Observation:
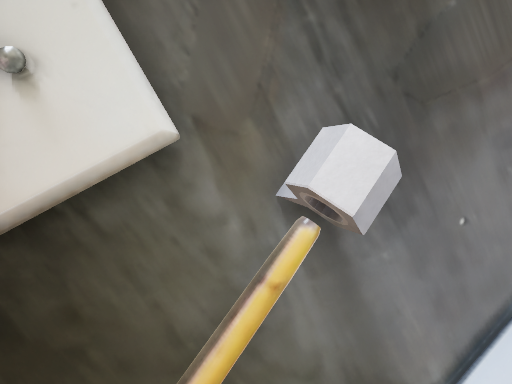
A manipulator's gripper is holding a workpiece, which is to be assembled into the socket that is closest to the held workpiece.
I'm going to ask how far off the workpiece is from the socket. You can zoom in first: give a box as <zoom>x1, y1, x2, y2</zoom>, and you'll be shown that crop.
<zoom>200, 110, 400, 310</zoom>
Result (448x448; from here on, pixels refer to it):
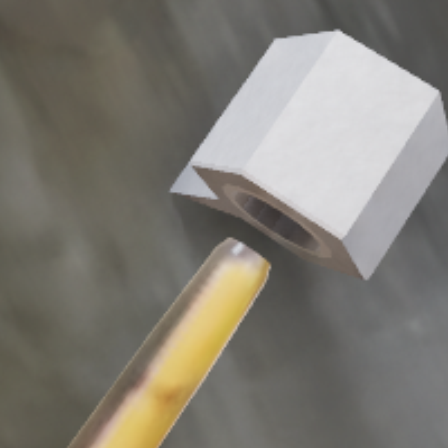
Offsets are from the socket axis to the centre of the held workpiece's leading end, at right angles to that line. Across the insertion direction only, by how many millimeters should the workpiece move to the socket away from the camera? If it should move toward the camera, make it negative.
+6.7 mm
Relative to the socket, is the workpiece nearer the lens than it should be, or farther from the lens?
Nearer
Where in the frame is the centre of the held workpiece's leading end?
(249, 251)
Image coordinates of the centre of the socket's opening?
(275, 221)
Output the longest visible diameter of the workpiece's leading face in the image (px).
57 px
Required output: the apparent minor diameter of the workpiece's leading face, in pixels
7 px
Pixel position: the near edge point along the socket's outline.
(282, 212)
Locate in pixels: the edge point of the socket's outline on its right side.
(321, 251)
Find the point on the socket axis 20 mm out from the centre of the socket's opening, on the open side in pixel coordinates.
(194, 342)
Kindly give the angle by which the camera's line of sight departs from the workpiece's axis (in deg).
83.1°
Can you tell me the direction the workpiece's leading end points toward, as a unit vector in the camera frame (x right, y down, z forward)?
[0.58, -0.81, 0.10]
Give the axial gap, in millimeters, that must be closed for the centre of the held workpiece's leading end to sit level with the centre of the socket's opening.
6.5 mm
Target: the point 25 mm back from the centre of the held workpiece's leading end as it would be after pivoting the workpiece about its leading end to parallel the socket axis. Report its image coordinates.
(138, 417)
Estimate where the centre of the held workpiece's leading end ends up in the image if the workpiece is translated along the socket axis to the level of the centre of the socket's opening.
(277, 210)
